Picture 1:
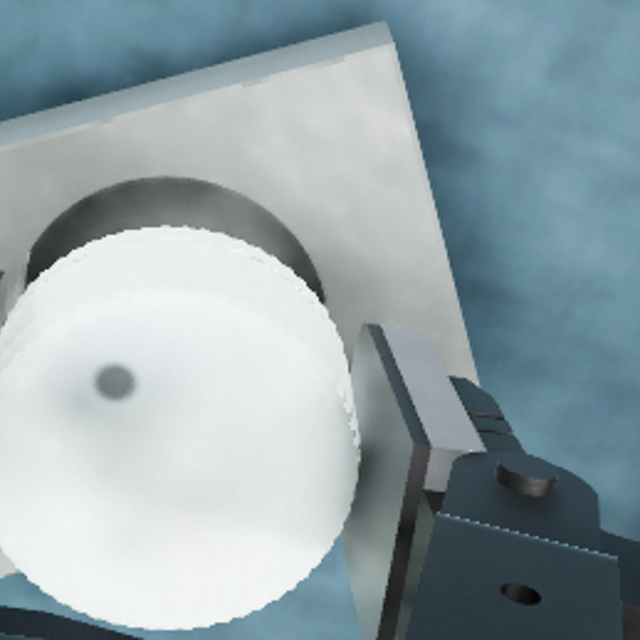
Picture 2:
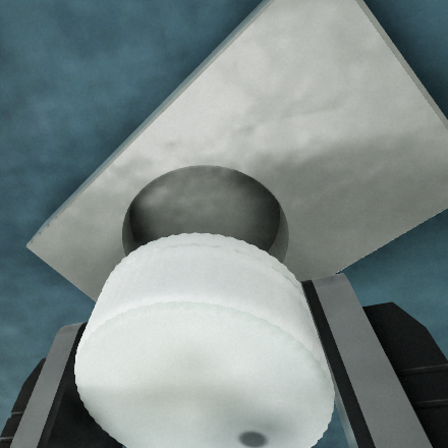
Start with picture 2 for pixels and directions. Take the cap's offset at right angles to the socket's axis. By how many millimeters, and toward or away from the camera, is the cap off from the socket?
3.3 mm away from the camera.
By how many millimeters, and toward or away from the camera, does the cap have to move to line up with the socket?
3.3 mm toward the camera.
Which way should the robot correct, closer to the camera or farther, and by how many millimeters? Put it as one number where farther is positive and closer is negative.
-3.3 mm
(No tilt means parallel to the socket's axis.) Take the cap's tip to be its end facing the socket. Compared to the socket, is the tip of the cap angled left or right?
Right.
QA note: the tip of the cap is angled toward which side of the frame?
Right
